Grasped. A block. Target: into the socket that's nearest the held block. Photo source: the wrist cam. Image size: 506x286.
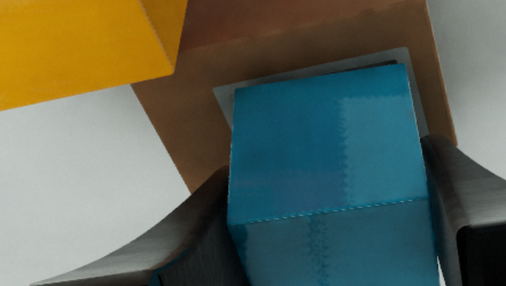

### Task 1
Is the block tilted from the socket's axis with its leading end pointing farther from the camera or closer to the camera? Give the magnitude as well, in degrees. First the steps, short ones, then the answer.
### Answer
If it were straight, the block would be seen about 44° from end-on
It's seen about 46° from end-on
Its back end leans 46 - 44 = 2° farther from the camera, so its leading end points closer to the camera
So: Closer, 2 deg
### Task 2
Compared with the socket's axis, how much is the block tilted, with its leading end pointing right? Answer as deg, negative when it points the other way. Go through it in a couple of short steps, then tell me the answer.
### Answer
Leading end at (332, 134)
30 mm back along its center line: (339, 234)
If it were straight, that would be at (335, 232)
The difference has a component of 3.6 px right
At about 4.68 px/mm, that's 3.6 / 4.68 = 0.8 mm
Its back end leans asin(0.8 / 30) = 2° that way, so its leading end points left
So: -2
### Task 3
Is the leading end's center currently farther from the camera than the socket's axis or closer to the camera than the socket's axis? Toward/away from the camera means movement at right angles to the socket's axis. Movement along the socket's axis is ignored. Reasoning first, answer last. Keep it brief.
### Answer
Leading end at (332, 134), socket at (332, 137)
Gap along the axis ≈ 2.5 mm
Pushed straight in, it lands at (331, 127)
Its miss has a component of 10.3 px closer to the camera
Scale that way ≈ 2.92 px/mm
Offset = 10.3 / 2.92 = 3.5 mm
So: Closer
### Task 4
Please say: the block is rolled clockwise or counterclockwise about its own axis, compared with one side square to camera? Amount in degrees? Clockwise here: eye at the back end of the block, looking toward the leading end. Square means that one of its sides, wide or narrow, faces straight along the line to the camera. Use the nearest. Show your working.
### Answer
Across its leading end, its midline runs from (252, 145) to (412, 122)
Square to the camera, that would run from (251, 140) to (413, 128)
So it's rolled about 6° counterclockwise
So: Counterclockwise, 6 deg
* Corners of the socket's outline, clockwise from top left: (227, 94), (396, 58), (427, 176), (277, 204)
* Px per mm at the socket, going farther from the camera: 2.9
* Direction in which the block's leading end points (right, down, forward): [-0.03, -0.66, 0.75]
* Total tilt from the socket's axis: 2 deg
